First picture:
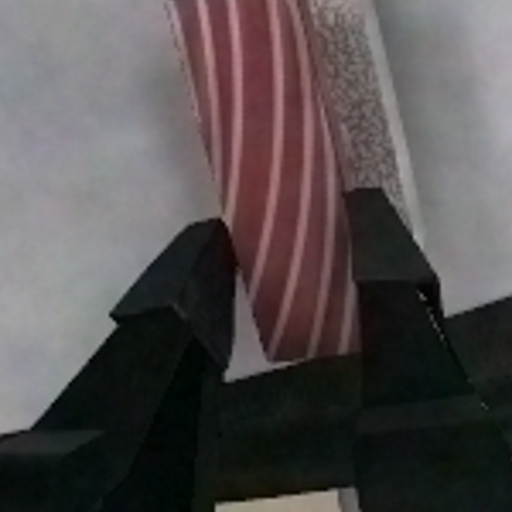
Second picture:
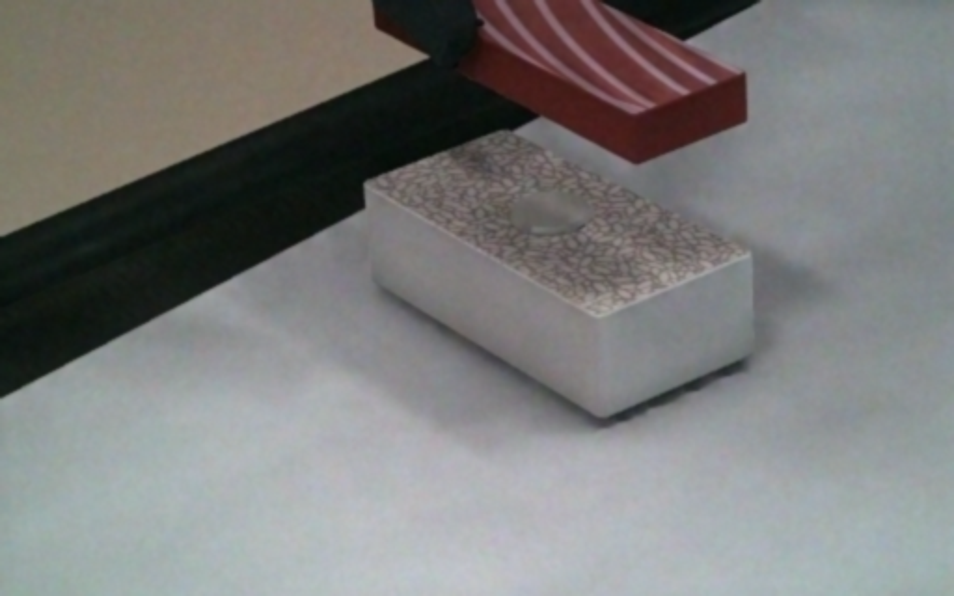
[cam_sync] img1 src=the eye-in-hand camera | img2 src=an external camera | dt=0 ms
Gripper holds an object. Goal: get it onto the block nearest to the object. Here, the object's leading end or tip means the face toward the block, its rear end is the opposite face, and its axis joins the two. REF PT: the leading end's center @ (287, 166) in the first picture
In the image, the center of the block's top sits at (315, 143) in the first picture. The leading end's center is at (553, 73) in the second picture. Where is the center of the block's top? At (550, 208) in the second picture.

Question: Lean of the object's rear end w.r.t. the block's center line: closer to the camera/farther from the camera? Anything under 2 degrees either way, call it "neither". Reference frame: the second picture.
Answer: neither
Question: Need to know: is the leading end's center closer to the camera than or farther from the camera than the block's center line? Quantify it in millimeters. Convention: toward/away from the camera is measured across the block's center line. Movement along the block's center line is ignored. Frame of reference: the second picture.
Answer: 3.4 mm closer
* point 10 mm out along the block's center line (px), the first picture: (307, 156)
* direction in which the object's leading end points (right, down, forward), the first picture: [0.25, -0.19, 0.95]
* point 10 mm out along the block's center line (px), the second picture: (548, 159)
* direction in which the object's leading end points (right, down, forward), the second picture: [0.06, 0.87, 0.49]
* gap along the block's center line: 28.4 mm
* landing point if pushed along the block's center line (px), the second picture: (560, 216)
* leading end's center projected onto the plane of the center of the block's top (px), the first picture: (313, 127)
